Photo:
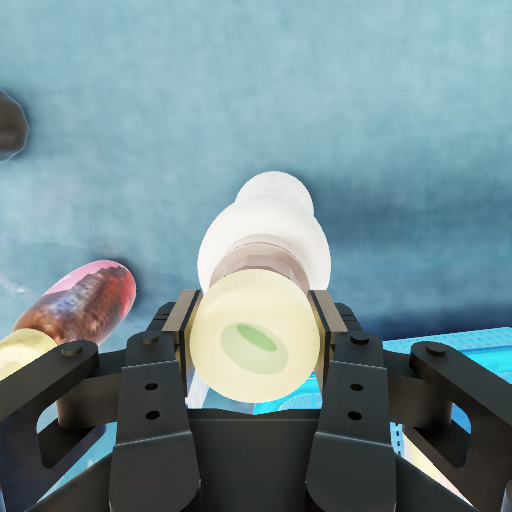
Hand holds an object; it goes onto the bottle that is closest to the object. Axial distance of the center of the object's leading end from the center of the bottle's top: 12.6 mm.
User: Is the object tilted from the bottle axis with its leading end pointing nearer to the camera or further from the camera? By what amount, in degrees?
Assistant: 0°
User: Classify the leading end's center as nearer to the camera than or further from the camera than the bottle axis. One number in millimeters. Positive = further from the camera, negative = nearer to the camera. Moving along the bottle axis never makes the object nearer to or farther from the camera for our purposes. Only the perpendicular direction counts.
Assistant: -0.1
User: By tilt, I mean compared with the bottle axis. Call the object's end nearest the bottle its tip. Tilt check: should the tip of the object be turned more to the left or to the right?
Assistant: right
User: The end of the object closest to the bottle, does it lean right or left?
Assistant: It leans left.
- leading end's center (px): (254, 322)
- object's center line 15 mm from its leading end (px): (254, 344)
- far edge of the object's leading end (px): (246, 372)
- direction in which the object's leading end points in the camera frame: [0.00, -0.29, 0.96]
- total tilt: 4°
